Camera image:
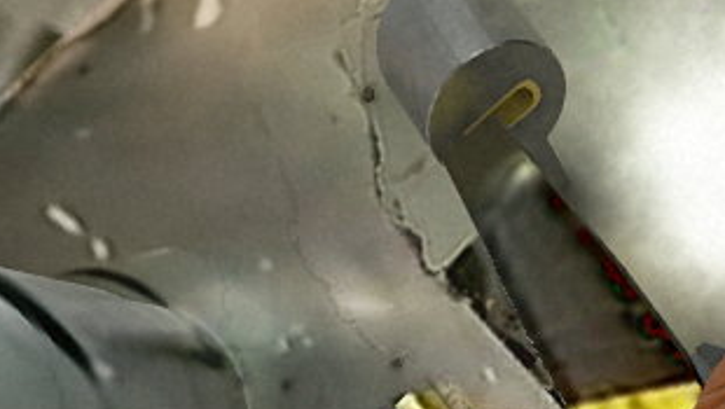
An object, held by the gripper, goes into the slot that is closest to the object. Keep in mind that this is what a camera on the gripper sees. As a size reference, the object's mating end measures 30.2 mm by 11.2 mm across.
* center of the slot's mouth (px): x=501, y=118
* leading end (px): x=473, y=142
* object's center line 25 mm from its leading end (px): x=506, y=193
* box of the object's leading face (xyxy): [441, 113, 504, 169]
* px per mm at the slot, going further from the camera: 1.8
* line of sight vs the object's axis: 48 degrees
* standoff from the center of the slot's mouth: 12.0 mm
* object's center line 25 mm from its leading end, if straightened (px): x=509, y=196
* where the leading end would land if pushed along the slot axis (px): x=456, y=116
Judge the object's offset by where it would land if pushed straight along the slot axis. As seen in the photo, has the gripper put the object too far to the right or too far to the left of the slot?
It has put it too far to the left.
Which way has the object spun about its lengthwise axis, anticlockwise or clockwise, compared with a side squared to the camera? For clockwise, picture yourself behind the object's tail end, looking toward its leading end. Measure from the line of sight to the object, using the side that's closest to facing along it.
anticlockwise
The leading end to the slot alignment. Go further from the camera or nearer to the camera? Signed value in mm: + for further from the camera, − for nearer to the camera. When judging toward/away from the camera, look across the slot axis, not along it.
14.6
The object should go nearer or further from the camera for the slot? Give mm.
Further, 14.6 mm.
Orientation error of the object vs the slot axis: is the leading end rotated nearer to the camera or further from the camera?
further
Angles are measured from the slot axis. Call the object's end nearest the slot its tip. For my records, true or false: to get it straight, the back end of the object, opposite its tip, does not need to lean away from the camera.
False
